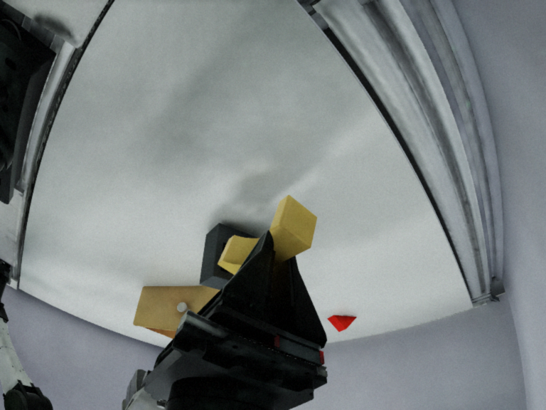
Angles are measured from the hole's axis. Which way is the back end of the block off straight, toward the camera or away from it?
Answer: Toward the camera, by 1.8°.

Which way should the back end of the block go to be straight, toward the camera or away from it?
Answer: Away from the camera, by 1.8°.

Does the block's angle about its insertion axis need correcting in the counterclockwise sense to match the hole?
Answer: Yes.

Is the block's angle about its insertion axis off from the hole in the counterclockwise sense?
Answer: No.

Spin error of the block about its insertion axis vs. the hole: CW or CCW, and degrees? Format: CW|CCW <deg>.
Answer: CW 16.7

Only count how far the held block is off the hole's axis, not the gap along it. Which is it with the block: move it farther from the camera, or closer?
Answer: Move it farther from the camera, 12.3 mm.
